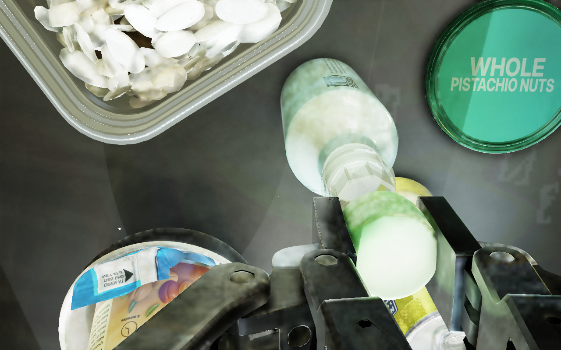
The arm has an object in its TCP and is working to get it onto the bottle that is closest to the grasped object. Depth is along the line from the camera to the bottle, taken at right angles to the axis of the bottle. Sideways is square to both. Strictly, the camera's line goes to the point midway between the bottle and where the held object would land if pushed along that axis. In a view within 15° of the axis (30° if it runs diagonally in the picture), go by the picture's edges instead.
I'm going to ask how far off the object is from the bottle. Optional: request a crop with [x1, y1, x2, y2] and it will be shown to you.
[290, 130, 450, 290]
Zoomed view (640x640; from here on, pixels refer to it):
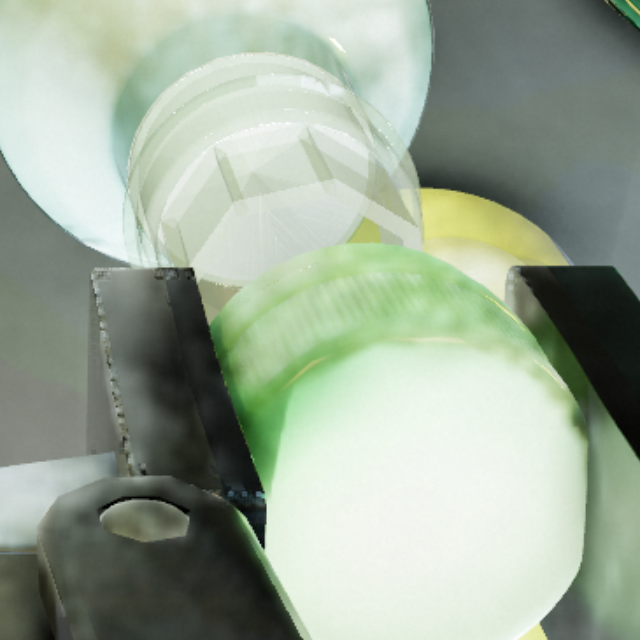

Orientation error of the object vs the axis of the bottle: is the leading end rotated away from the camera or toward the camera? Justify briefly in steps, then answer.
If it were straight, the object would be seen about 27° from end-on
It's seen about 24° from end-on
Its tail end leans 27 - 24 = 3° toward the camera, so its leading end points away from the camera
Answer: away

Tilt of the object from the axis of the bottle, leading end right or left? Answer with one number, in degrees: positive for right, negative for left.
-2

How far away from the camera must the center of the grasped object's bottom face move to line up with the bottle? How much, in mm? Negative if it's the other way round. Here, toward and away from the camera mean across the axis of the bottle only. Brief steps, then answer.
Leading end at [355, 409], bottle at [307, 301]
Gap along the axis ≈ 20.7 mm
Pushed straight on, it lands at [308, 298]
Its miss has a component of 1.7 px toward the camera
Scale that way ≈ 11.53 px/mm
Offset = 1.7 / 11.53 = 0.1 mm
Answer: 0.1

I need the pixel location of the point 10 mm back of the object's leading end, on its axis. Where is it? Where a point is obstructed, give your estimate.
[384, 463]

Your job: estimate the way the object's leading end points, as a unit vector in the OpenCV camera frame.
[-0.03, -0.27, 0.96]

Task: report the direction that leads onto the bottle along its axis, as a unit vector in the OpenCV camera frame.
[-0.02, -0.33, 0.94]

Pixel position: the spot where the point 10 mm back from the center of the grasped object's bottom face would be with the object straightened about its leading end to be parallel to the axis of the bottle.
[382, 473]
